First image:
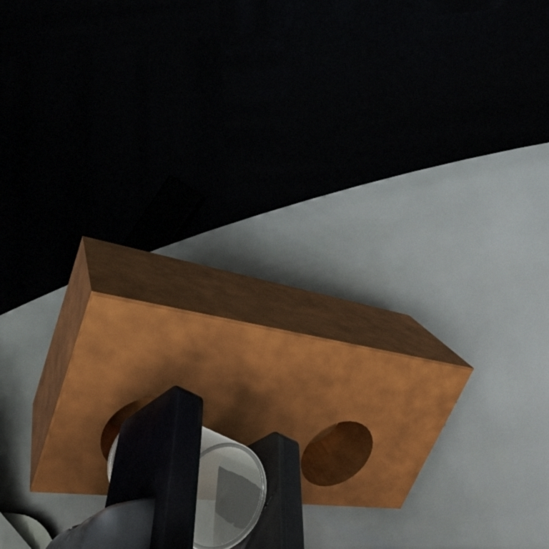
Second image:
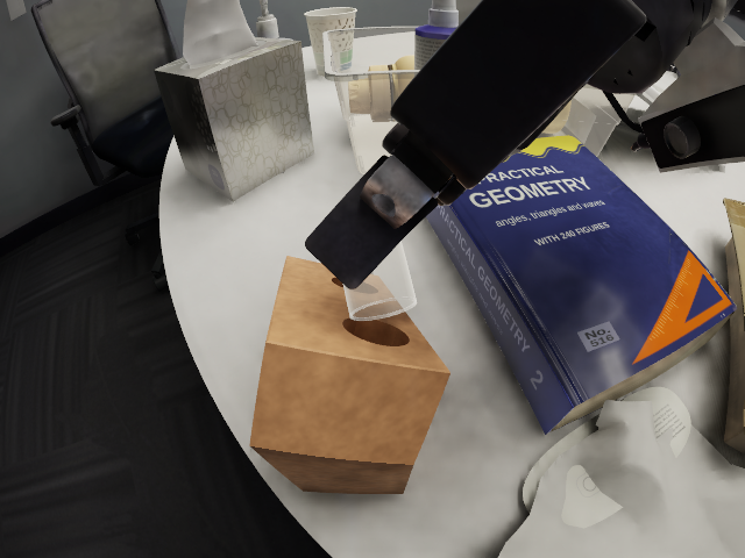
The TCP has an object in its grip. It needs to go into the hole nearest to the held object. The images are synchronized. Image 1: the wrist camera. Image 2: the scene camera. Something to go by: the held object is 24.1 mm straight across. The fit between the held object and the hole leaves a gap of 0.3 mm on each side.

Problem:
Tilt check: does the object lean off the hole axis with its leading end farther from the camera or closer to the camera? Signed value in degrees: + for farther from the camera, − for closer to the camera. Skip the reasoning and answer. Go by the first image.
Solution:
20
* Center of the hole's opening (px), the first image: (149, 436)
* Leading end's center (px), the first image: (154, 458)
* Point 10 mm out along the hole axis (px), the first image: (155, 461)
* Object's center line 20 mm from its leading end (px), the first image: (191, 479)
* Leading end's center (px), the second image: (383, 309)
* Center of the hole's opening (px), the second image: (376, 330)
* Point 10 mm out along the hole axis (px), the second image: (383, 305)
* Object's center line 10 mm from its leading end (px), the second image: (377, 282)
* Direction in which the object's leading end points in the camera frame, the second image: [0.22, 0.96, 0.15]
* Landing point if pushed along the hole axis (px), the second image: (377, 331)
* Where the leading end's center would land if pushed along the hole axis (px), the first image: (148, 437)

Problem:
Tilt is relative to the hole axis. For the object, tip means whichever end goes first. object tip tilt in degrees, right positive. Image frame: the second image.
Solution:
28

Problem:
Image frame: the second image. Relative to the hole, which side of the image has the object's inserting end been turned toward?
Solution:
Right
